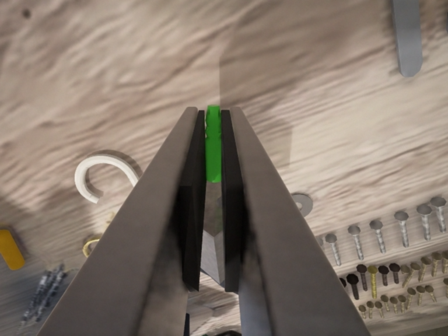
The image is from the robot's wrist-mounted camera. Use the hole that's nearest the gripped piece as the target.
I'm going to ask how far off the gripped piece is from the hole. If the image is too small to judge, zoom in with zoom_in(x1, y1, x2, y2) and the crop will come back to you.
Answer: zoom_in(150, 100, 280, 230)
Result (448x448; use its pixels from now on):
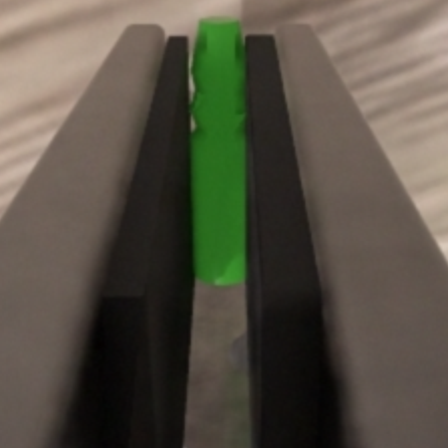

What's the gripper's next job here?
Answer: Tilt the gripped piece's back end 5 deg to the left and 9 deg toward the viewer, pivoting on its leading end. Shift the gripped piece 0.0043 m to the right and 0.0056 m toward the viewer. Then push it straight in.

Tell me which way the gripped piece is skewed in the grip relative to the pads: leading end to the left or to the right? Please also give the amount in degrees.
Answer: 0 deg

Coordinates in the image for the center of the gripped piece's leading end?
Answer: x=222, y=271

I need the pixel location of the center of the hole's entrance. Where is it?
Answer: x=268, y=352

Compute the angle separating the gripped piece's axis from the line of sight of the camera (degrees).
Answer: 63 deg

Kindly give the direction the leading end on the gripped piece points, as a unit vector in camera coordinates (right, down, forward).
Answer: [0.00, 0.91, 0.41]

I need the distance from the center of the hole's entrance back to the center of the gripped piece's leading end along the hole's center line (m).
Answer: 0.0076 m

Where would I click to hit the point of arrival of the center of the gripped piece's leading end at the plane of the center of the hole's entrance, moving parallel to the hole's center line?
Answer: x=228, y=324
